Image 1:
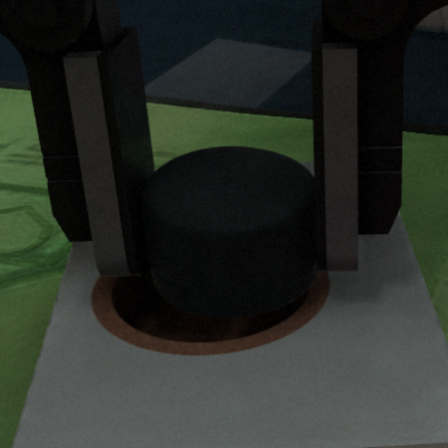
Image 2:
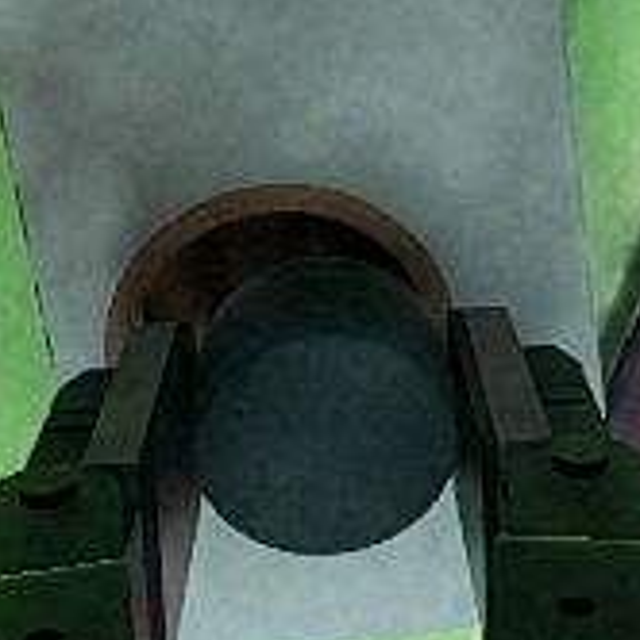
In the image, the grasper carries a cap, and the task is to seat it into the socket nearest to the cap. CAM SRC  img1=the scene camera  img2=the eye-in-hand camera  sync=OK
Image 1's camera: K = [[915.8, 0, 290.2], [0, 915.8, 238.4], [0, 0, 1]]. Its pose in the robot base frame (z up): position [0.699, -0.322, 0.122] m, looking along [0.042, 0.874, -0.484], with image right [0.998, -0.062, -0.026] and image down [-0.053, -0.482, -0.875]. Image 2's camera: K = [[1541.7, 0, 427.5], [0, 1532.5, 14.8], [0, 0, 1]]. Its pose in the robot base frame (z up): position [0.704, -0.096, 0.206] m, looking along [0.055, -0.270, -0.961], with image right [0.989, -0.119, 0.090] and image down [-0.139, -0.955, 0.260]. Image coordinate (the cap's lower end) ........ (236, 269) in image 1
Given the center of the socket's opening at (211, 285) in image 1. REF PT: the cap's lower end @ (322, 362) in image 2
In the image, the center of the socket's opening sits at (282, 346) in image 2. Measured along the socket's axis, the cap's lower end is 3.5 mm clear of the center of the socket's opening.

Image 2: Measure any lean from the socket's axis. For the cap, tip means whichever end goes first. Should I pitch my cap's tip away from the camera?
Yes.

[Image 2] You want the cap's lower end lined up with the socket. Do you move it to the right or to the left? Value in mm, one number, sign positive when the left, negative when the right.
5

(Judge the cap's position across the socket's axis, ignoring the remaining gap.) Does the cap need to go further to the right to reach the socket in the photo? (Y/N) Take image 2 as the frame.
N

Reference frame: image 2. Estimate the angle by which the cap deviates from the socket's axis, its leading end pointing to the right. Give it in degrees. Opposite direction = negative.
0
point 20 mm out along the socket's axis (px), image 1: (203, 183)
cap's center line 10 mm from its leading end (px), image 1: (232, 221)
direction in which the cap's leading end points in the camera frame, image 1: [0.03, 0.83, 0.55]
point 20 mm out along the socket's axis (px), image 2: (282, 433)
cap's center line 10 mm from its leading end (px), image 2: (324, 411)
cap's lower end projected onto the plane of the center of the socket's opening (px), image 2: (321, 348)
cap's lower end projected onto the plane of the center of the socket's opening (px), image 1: (237, 286)

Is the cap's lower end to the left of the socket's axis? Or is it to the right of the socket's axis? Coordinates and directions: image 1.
right

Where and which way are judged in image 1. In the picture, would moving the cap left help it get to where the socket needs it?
Yes
